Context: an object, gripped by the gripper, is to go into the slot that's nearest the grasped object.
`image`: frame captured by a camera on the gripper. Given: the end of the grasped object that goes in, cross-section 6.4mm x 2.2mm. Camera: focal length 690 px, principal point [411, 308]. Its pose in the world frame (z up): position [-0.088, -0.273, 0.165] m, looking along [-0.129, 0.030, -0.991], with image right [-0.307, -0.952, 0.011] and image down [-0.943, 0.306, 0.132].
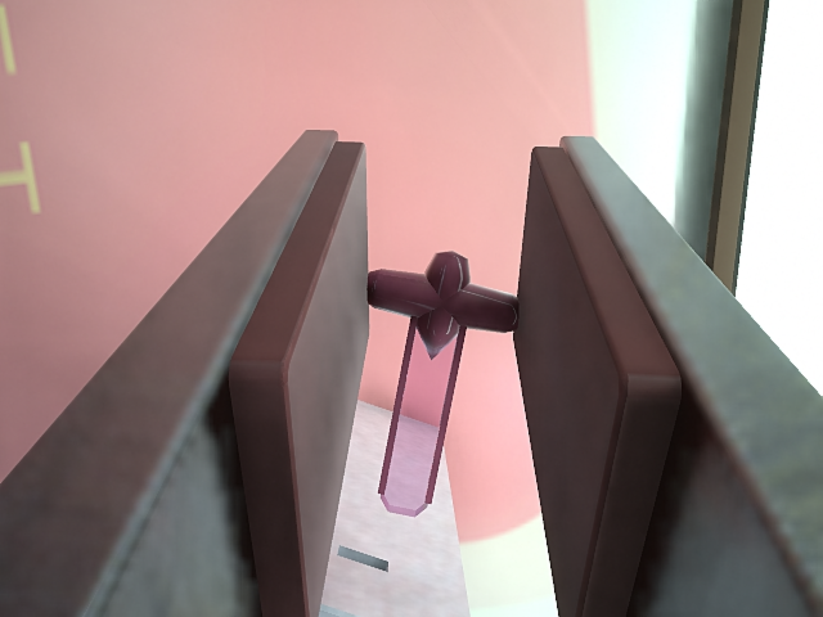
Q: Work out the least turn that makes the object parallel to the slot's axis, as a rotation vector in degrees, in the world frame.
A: [0, 0, -9]
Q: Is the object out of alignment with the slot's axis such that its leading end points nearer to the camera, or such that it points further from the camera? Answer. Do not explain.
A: further
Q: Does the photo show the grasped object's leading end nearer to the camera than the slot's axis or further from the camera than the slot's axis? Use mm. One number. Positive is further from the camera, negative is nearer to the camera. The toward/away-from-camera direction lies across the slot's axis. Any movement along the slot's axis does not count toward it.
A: -10
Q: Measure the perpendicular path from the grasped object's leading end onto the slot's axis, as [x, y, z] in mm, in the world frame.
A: [0.7, 1.0, -10.1]
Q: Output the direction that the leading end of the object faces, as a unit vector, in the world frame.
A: [-0.88, 0.48, -0.01]
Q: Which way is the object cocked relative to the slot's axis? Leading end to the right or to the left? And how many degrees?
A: right, 9°
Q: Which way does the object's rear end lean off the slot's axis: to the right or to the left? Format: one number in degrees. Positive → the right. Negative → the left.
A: -9
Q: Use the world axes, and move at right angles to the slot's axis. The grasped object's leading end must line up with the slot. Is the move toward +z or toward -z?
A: -z
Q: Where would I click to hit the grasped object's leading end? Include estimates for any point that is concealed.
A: [402, 511]
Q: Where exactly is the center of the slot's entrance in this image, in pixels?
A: [363, 558]
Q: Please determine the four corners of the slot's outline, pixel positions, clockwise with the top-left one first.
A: [339, 545], [388, 561], [387, 572], [337, 555]
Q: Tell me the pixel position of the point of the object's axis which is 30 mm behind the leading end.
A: [450, 262]
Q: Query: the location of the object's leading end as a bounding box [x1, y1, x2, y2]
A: [377, 502, 425, 519]
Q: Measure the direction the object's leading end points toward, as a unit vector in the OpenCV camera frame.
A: [-0.18, 0.97, 0.14]
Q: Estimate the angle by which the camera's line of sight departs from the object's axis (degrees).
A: 66°
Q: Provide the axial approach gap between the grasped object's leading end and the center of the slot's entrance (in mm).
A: 12 mm
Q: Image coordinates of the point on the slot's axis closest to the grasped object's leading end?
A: [393, 476]
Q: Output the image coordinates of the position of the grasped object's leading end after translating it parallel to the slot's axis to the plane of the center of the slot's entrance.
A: [367, 602]
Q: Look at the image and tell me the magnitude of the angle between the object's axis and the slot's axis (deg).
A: 9°
